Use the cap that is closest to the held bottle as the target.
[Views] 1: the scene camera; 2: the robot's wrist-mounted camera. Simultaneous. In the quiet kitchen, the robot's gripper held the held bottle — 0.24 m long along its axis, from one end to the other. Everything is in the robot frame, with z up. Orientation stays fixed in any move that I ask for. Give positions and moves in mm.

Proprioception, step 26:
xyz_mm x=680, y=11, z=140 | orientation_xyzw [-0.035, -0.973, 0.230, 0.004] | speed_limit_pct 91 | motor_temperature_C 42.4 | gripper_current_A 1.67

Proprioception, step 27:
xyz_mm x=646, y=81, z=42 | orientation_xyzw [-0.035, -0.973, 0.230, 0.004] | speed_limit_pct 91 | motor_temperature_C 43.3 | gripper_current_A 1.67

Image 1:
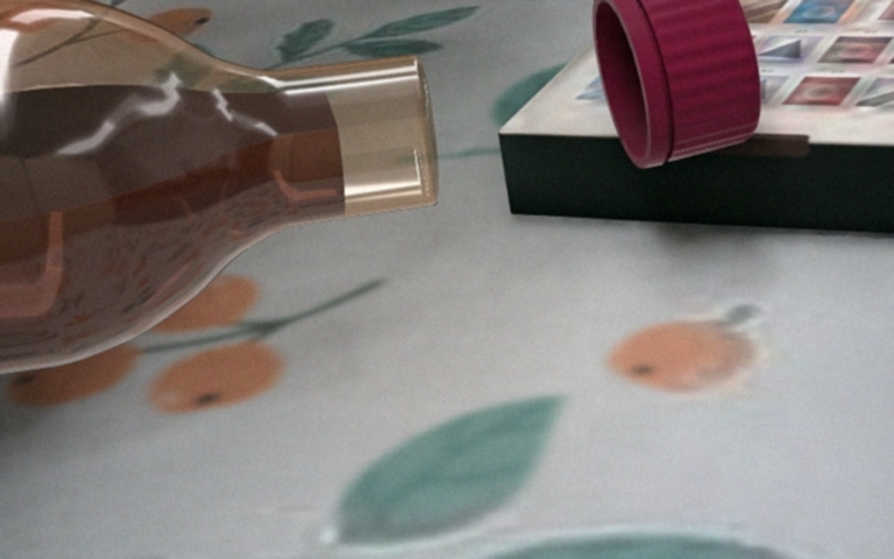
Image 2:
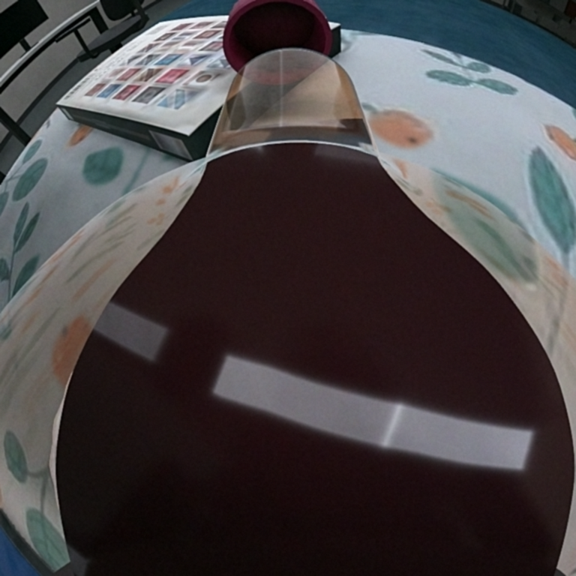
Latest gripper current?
1.67 A

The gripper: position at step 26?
x=680, y=11, z=140

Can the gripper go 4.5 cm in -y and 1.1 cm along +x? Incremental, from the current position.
x=11, y=-45, z=0
